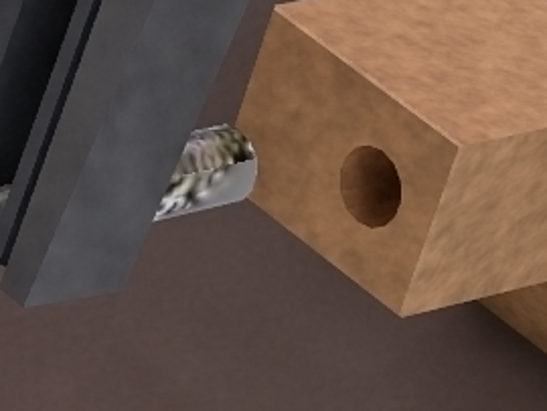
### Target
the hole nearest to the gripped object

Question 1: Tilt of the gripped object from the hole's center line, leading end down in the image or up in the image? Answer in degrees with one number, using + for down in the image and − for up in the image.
-0.8
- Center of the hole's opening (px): (370, 186)
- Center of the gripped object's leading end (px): (231, 162)
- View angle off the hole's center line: 43.6°
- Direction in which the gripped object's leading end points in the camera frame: [0.68, -0.15, 0.71]
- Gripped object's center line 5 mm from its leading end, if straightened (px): (200, 169)
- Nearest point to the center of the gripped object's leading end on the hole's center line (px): (241, 215)
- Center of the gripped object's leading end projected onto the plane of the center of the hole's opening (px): (360, 135)
